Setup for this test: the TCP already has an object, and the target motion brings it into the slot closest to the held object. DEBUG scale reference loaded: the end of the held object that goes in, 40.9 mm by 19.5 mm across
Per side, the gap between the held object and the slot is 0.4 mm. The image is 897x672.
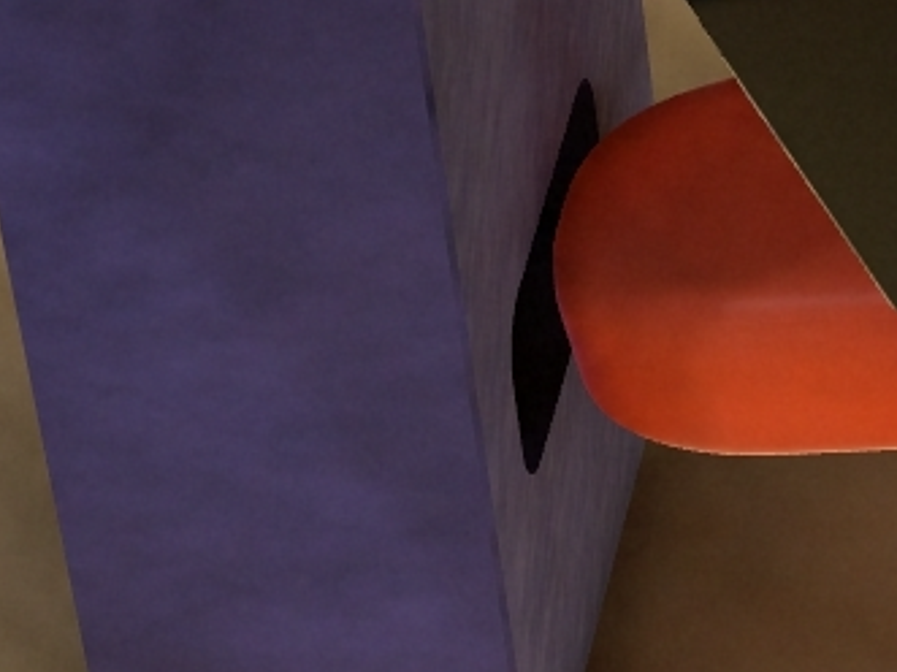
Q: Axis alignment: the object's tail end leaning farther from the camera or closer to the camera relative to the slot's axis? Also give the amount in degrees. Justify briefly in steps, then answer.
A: If it were straight, the object would be seen about 78° from end-on
It's seen about 73° from end-on
Its tail end leans 78 - 73 = 5° closer to the camera, so its leading end points farther from the camera
Answer: Closer, 5°
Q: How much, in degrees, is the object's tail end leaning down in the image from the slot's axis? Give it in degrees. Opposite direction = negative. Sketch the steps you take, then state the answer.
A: Leading end at (575, 275)
20 mm back along its center line: (782, 259)
If it were straight, that would be at (786, 283)
The difference has a component of 23.2 px up in the image
At about 10.8 px/mm, that's 23.2 / 10.8 = 2.1 mm
Its tail end leans asin(2.1 / 20) = 6° that way, so its leading end points down in the image
Answer: -6
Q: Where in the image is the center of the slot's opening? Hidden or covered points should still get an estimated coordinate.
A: (559, 273)
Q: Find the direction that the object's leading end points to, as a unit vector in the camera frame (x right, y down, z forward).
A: [-0.95, 0.07, 0.31]
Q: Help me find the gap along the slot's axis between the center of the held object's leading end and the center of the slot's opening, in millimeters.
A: 1.6 mm
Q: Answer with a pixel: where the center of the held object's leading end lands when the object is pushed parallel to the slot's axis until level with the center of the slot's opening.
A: (558, 274)
